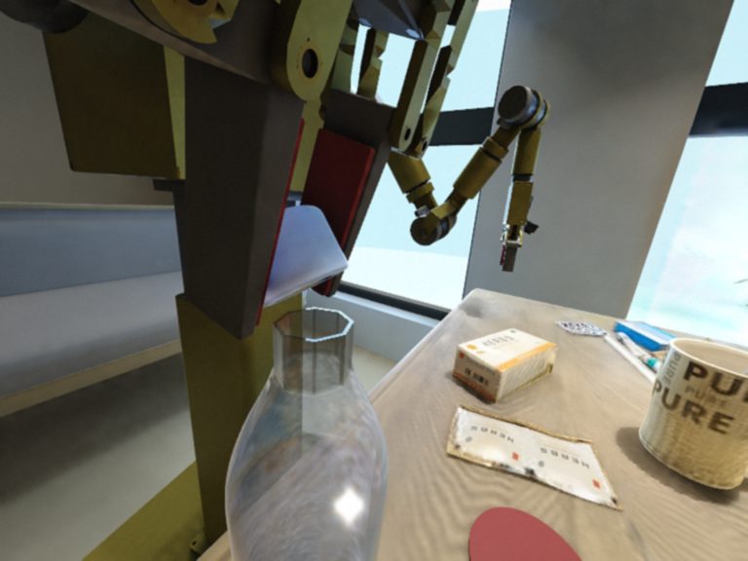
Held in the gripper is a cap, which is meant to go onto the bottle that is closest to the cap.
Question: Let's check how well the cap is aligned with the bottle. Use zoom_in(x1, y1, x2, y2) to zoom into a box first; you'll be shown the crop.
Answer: zoom_in(210, 230, 390, 410)
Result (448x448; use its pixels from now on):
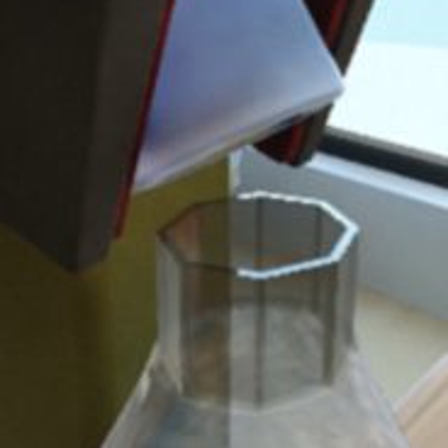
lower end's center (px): (239, 145)
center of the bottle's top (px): (260, 229)
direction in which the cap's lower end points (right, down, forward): [0.43, 0.90, 0.03]
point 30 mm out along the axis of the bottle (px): (265, 5)
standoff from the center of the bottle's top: 1.13 cm
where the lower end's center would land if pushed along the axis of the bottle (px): (238, 223)
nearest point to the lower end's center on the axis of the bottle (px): (262, 149)
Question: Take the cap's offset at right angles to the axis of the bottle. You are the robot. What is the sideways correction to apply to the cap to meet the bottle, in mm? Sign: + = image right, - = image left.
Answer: +2.8 mm
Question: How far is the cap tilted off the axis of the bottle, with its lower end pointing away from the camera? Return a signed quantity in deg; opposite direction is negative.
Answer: -20
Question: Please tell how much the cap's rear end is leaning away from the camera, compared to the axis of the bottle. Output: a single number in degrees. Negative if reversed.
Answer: +20
